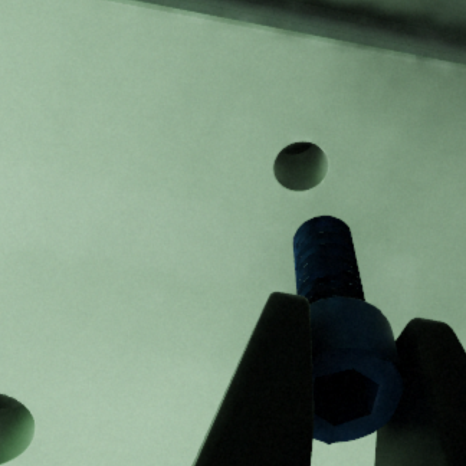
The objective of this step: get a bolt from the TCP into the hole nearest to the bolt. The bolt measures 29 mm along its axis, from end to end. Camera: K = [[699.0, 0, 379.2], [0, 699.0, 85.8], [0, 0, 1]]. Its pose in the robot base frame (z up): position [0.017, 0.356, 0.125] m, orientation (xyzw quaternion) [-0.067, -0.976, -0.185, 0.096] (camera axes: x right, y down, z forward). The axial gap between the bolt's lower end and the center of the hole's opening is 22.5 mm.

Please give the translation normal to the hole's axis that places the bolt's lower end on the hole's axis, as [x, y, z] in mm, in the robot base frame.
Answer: [0.4, 0.3, 0.0]
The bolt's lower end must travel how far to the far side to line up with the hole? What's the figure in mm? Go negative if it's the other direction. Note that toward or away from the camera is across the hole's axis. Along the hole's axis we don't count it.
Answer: 0.2
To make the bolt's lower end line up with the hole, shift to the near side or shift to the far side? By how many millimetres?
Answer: 0.2 mm to the far side
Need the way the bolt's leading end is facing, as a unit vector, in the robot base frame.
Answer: [-0.07, -0.01, -1.00]
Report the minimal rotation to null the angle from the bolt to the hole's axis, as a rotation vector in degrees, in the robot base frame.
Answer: [1, -4, 0]
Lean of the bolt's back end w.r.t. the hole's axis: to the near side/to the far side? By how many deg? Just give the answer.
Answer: 0°
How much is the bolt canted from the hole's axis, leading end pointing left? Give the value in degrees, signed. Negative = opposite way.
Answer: -4
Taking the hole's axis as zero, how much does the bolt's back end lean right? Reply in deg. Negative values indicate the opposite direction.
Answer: -4
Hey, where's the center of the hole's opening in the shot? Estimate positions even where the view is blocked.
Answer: (301,166)
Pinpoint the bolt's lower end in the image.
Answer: (322,238)
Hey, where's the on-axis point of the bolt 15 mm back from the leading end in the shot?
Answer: (331,310)
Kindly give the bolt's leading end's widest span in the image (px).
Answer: 59
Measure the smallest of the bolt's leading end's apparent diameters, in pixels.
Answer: 49
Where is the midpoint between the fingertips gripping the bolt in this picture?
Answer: (334,330)
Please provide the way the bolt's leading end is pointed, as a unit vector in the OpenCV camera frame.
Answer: [-0.15, -0.37, 0.92]
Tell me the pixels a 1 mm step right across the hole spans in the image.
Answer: 6.0
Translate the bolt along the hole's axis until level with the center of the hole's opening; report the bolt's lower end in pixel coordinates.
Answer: (303,165)
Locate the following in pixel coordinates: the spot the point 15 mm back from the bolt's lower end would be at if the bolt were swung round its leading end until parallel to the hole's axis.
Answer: (339,307)
